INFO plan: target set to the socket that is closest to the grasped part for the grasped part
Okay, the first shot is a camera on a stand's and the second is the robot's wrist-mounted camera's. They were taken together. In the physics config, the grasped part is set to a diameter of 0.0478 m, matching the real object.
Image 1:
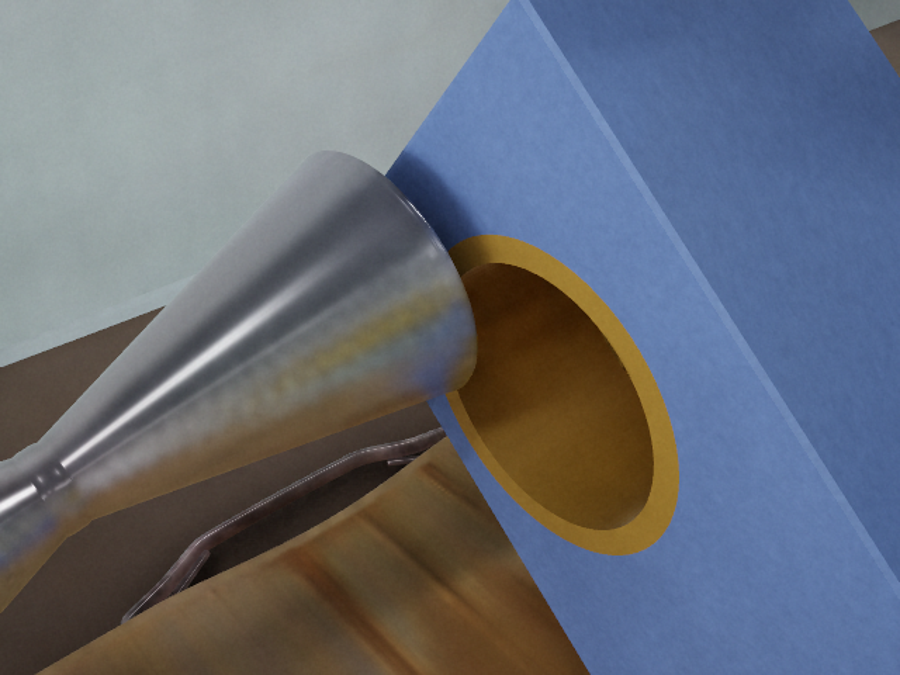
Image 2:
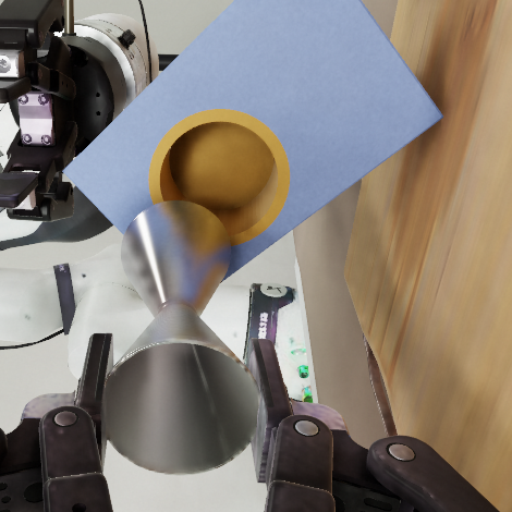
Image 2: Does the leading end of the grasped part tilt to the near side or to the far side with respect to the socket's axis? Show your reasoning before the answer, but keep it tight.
If it were straight, the grasped part would be seen about 23° from end-on
It's seen about 20° from end-on
Its rear end leans 23 - 20 = 3° to the near side, so its leading end points to the far side
=> Far side
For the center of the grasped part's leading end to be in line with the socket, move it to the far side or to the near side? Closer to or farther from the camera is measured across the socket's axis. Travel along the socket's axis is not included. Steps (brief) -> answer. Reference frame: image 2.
Image 2: leading end at (175, 253), socket at (217, 182)
Image 1: leading end at (381, 275), socket at (539, 400)
Let g be the gap along the axis, d the offset away from image 2's camera, and s the offset to the right in image 2
s ≈ -11.5 mm
In image 2 it looks 32.1 mm out along the axis: 0.28 g + 0.96 d + 0.08 s = 32.1
In image 1 it looks 11.8 mm out along the axis: 0.85 g + 0.32 d + 0.43 s = 11.8
Solving: g = 7.6 mm, d = 32.2 mm
=> Near side
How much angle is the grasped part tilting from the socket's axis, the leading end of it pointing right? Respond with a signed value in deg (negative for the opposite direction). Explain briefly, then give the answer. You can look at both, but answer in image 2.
Leading end at (175, 253)
50 mm back along its center line: (176, 302)
If it were straight, that would be at (161, 307)
The difference has a component of 13.8 px right
At about 2.78 px/mm, that's 13.8 / 2.78 = 5.0 mm
Its rear end leans asin(5.0 / 50) = 6° that way, so its leading end points left
=> -6
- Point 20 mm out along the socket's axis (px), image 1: (447, 456)
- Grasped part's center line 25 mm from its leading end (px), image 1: (266, 350)
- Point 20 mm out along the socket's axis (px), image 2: (216, 196)
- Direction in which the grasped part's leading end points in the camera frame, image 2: [0.04, -0.44, 0.90]
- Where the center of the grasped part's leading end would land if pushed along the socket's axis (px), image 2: (177, 247)
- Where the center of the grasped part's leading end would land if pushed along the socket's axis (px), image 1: (415, 259)
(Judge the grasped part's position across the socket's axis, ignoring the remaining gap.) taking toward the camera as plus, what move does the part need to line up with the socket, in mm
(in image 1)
+13.8 mm
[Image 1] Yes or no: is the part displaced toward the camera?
No
